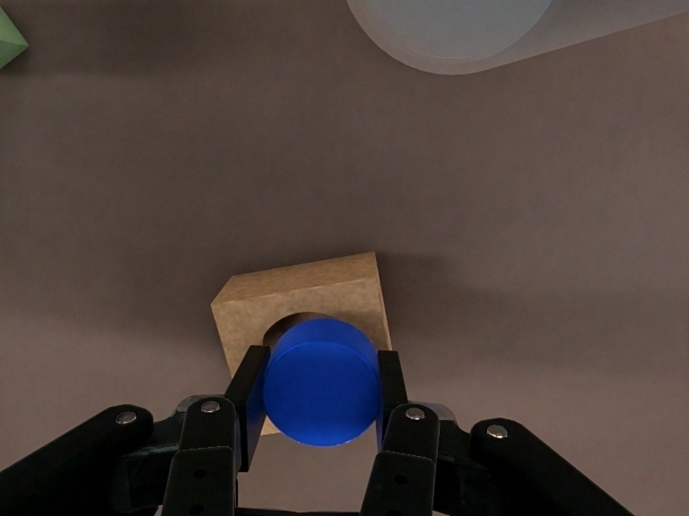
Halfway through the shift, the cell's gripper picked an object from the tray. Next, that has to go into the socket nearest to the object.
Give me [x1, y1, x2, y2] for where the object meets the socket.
[170, 210, 420, 460]
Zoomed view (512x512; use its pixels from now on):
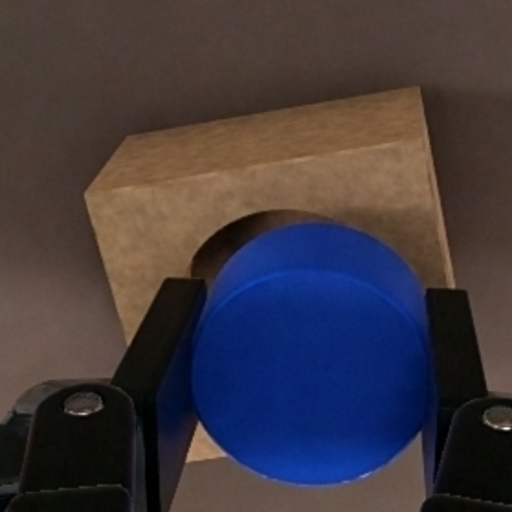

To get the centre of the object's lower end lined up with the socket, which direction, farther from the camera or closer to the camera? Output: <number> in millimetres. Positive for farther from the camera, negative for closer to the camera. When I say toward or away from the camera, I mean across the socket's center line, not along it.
2.5

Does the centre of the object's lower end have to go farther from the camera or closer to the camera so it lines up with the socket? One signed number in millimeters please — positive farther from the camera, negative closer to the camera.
2.5

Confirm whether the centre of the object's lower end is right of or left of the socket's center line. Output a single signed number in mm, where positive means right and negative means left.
5.4

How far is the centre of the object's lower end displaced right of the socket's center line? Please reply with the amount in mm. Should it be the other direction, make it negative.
5.4

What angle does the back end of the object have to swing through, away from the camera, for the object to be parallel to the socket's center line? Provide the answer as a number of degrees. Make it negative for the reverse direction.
2

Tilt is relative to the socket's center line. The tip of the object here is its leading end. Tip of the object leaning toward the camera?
No
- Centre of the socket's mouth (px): [288, 310]
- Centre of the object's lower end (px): [317, 328]
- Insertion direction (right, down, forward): [0.03, -0.30, 0.95]
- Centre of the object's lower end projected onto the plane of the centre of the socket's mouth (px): [321, 302]
